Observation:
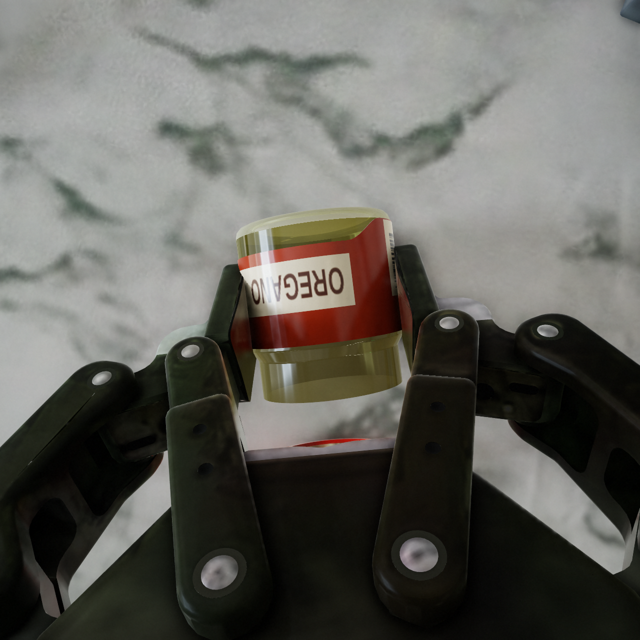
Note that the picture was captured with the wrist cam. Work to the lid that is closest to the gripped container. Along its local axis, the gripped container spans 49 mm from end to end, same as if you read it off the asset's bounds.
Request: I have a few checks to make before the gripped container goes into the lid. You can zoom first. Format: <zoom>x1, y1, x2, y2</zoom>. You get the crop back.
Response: <zoom>160, 210, 540, 590</zoom>
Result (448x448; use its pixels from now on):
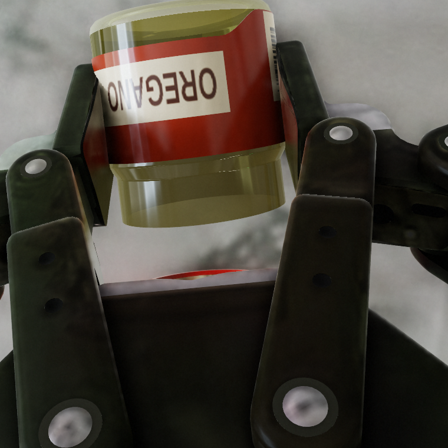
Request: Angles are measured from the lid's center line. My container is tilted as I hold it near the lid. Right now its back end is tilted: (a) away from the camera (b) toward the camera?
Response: b
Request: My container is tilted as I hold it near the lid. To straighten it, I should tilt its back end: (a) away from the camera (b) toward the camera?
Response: a
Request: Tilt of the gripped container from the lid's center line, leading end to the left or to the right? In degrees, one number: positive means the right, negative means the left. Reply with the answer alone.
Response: 1.0
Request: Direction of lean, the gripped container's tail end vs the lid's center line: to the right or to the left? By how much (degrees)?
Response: left, 1.0°
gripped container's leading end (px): [203, 209]
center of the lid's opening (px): [195, 290]
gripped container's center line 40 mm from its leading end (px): [182, 47]
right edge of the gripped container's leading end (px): [284, 199]
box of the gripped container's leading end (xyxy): [123, 194, 285, 228]
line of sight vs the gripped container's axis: 80.6°
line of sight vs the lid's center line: 75.4°
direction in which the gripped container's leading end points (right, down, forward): [0.13, 0.99, 0.04]
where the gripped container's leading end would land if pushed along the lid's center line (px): [212, 289]
